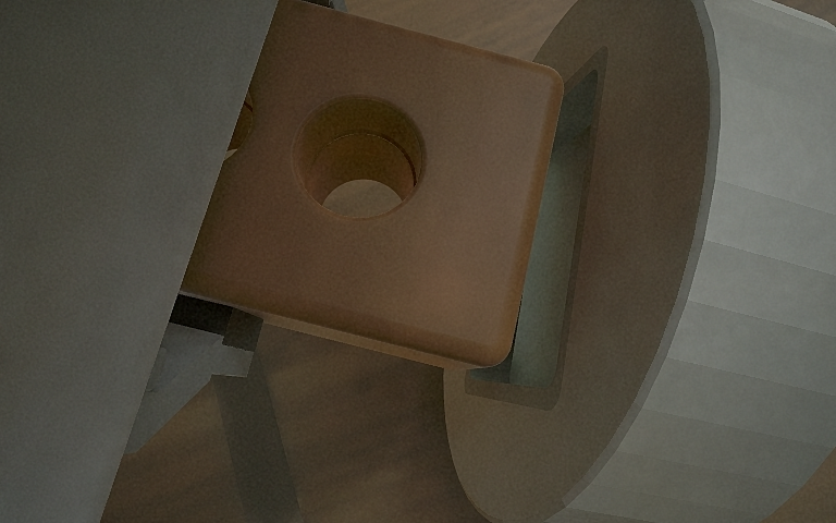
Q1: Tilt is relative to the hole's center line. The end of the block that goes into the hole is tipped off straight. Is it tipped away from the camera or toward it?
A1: toward
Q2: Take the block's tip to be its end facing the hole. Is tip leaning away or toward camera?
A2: toward
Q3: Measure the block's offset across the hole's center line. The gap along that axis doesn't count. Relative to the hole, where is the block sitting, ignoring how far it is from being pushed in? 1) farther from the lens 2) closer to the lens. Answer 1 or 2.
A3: 2
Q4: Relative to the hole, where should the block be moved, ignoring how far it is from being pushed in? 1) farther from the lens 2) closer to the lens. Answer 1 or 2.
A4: 1
